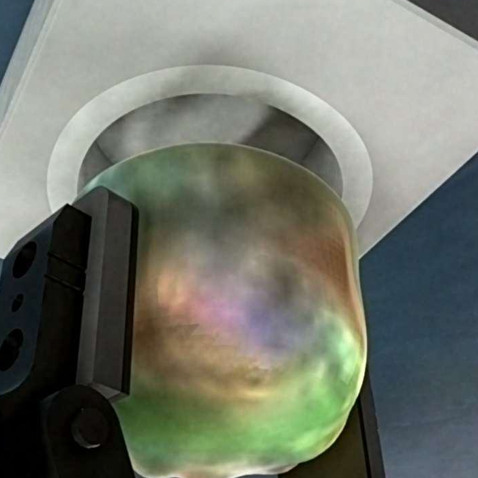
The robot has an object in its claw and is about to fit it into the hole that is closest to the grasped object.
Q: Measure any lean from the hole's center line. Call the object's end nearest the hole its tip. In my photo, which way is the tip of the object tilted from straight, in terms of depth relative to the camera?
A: Toward the camera
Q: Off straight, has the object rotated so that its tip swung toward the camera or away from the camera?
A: Toward the camera
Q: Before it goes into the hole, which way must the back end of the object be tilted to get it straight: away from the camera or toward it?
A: The back end must be tilted 4° toward the camera.
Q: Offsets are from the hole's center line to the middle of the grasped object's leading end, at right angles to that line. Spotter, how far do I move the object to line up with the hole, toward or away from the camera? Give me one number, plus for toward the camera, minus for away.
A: -6.4 mm
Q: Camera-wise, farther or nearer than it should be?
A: Nearer
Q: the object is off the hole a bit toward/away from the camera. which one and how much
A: toward, 6.4 mm
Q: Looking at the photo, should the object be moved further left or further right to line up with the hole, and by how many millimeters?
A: Further right, 0.9 mm
